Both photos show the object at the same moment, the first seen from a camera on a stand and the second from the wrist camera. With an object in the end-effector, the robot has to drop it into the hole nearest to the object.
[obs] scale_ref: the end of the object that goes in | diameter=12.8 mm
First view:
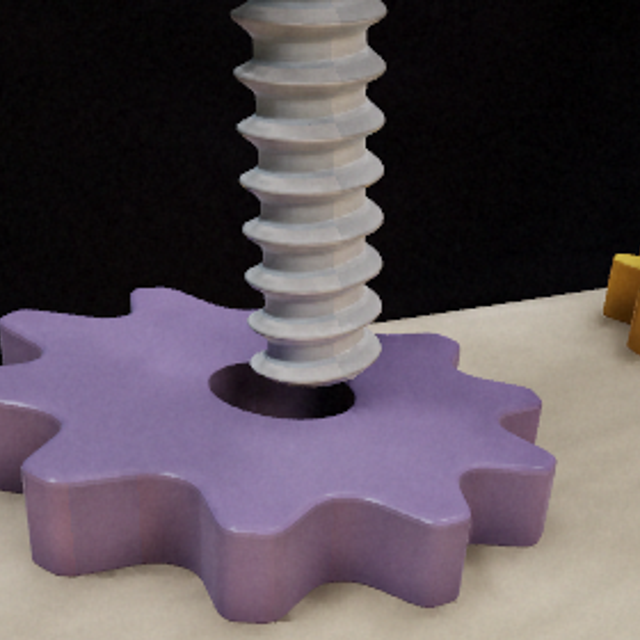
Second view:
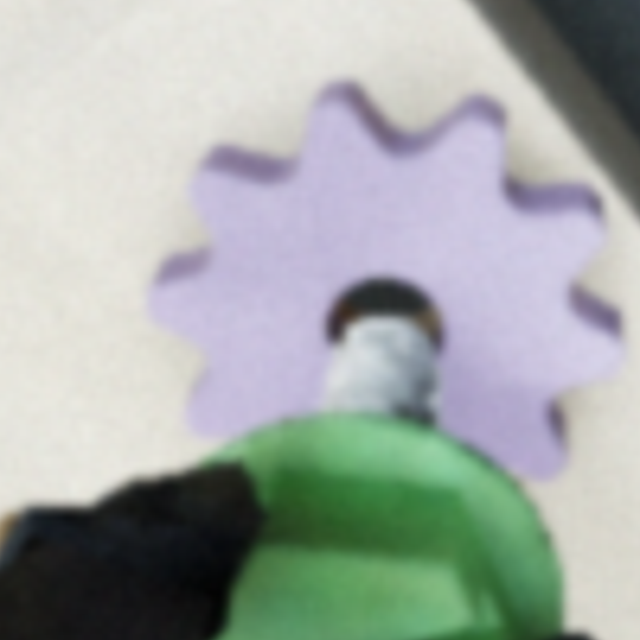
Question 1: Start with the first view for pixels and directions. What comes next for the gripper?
Tilt the object's tail end 4° right, pivoting on its leading end. Move the object 2.4 mm left. Then guide it straight in.
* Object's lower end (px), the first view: (311, 371)
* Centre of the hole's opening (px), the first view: (283, 388)
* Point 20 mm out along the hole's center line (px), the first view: (291, 165)
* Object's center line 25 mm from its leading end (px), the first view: (304, 75)
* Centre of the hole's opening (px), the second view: (385, 331)
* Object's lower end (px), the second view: (385, 359)
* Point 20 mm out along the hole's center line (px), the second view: (368, 421)
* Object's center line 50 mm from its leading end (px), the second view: (343, 614)
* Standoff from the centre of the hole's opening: 2.0 mm
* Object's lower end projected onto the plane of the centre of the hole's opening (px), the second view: (386, 350)
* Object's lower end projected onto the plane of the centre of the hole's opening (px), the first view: (310, 390)
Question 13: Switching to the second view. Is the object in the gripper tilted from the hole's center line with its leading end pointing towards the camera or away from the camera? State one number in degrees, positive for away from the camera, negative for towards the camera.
4
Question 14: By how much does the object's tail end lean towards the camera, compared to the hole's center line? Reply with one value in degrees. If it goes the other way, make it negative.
4
